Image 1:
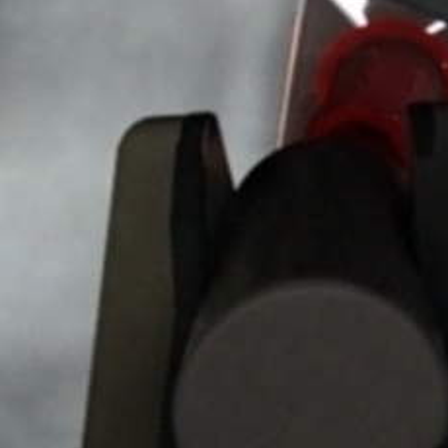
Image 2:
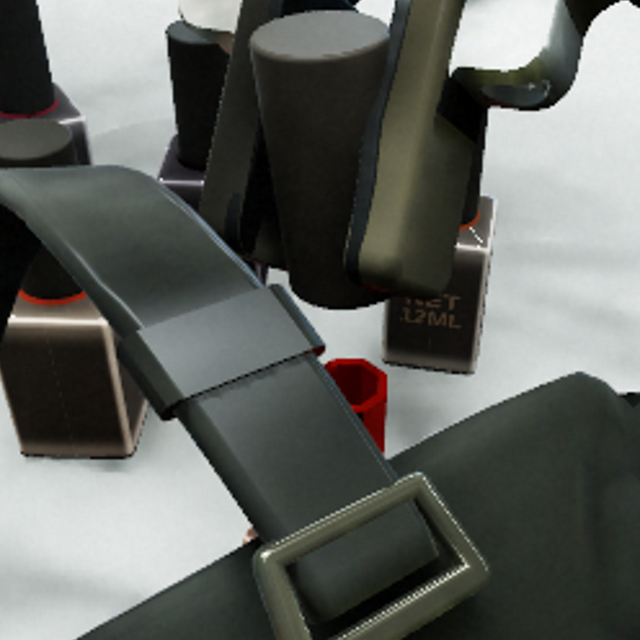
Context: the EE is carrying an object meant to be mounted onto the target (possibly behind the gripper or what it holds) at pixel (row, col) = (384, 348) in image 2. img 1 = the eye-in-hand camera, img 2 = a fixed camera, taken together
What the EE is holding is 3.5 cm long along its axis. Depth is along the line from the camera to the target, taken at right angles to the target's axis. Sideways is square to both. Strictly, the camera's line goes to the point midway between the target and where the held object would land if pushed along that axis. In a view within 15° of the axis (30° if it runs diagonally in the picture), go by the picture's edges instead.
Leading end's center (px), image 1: (325, 232)
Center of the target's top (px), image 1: (356, 166)
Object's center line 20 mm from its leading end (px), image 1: (319, 322)
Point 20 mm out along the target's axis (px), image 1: (326, 230)
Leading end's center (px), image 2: (350, 276)
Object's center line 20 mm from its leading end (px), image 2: (334, 146)
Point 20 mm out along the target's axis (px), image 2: (349, 280)
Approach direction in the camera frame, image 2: [-0.09, 0.78, 0.62]
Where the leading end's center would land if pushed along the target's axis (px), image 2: (348, 384)
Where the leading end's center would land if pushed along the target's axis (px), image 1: (356, 166)
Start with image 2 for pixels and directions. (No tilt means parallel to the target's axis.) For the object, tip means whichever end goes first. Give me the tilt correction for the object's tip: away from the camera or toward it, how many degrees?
Away from the camera, 3.4°
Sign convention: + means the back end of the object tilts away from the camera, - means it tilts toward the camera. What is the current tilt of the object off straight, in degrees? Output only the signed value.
+3.4
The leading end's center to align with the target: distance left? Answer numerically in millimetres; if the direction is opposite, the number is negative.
0.0
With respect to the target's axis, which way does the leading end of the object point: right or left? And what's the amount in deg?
Right, 6.6 degrees
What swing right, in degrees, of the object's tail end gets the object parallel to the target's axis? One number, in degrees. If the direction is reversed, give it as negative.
6.6
